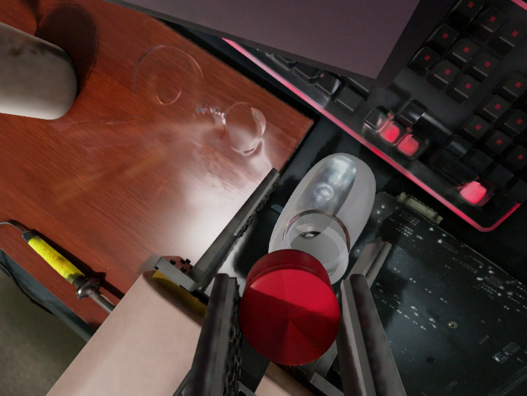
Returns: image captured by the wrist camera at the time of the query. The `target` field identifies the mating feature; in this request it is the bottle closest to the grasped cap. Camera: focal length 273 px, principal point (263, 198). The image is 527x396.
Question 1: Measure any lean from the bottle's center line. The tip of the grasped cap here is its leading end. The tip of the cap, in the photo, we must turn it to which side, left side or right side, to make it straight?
right
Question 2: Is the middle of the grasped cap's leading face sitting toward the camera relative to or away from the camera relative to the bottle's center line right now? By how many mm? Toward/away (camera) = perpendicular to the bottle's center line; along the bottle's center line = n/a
Away, 12 mm
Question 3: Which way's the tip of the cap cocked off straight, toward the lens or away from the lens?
Away
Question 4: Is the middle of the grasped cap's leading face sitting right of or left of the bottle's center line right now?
Left
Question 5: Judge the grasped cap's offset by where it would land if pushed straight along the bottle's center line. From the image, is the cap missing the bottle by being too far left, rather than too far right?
Yes
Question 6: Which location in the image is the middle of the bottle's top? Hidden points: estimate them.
(313, 256)
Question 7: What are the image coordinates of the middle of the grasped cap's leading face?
(288, 290)
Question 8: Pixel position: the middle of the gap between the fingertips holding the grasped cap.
(288, 298)
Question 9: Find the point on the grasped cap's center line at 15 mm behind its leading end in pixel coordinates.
(289, 313)
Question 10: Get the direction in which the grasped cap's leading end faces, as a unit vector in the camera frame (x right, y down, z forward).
[0.07, -0.12, 0.99]
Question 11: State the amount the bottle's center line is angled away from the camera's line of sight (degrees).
20 degrees
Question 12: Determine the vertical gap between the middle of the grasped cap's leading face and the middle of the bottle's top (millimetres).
8 mm
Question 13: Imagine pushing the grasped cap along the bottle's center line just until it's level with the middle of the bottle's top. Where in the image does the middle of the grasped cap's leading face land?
(291, 280)
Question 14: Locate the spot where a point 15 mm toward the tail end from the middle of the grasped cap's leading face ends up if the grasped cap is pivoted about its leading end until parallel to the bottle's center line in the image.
(280, 313)
